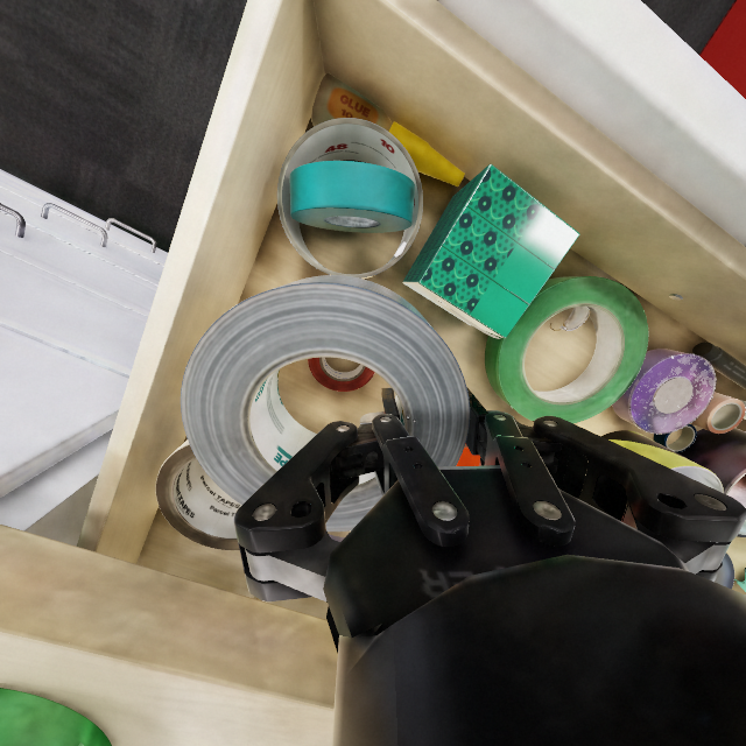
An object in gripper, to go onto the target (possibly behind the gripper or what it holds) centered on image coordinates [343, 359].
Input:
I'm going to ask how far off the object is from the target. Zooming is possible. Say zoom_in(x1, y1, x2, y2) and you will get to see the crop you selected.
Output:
zoom_in(180, 230, 490, 540)
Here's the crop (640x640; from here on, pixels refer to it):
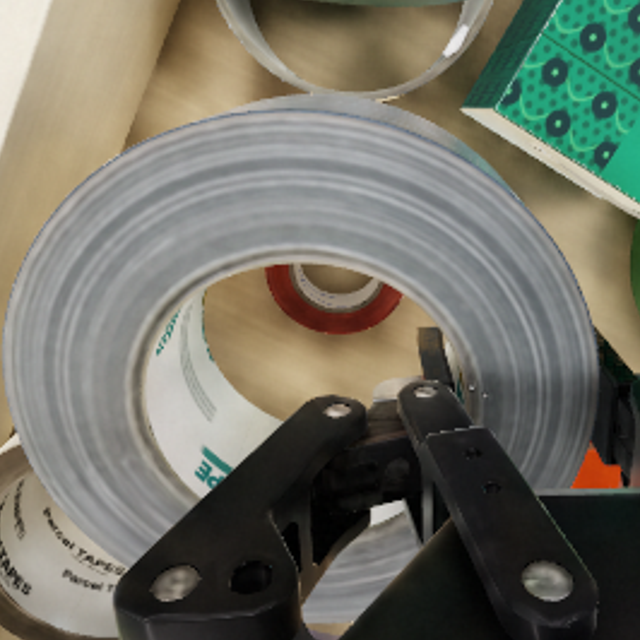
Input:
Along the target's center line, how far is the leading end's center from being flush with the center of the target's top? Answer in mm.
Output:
Can't tell exactly from this far: probably 21 to 45 mm. A closer look would settle it.
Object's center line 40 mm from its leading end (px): x=310, y=395
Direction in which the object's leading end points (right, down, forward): [-0.01, -0.38, 0.93]
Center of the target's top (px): x=338, y=268
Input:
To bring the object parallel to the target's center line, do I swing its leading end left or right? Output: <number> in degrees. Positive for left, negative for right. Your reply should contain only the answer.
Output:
+2
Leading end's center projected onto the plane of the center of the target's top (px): x=333, y=290
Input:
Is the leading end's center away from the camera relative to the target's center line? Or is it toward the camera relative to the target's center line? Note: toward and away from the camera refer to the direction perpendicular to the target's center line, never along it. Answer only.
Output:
Away
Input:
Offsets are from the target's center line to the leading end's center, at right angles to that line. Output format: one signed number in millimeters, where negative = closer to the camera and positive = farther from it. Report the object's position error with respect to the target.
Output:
8.6
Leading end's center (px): x=326, y=327
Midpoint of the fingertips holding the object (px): x=506, y=356
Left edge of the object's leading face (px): x=97, y=287
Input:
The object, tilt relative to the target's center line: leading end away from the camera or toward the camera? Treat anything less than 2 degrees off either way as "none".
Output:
Toward
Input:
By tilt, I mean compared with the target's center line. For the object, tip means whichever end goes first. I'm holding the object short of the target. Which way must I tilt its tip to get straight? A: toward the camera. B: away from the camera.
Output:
B
